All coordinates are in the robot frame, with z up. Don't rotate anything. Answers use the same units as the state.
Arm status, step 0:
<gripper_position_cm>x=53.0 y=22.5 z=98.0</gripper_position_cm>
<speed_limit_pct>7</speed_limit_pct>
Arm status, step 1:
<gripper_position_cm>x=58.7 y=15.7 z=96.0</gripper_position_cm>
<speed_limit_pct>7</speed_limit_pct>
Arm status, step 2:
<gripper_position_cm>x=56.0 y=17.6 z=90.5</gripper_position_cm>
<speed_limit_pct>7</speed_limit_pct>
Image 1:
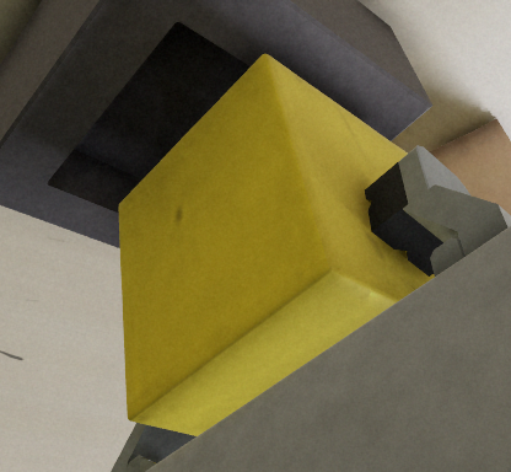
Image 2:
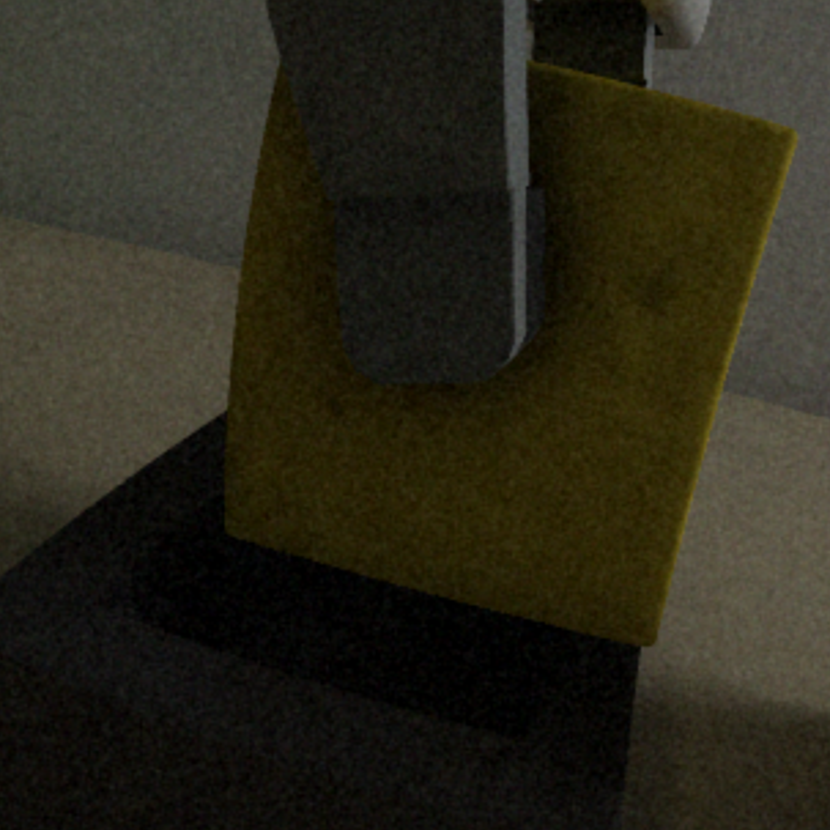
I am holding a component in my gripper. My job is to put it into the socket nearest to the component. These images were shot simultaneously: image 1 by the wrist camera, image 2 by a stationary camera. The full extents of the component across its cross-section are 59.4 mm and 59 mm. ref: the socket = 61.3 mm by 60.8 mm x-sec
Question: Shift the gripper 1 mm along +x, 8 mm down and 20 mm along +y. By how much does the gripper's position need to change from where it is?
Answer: x=0.1 y=2.0 z=-0.8
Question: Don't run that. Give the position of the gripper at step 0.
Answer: x=53.0 y=22.5 z=98.0
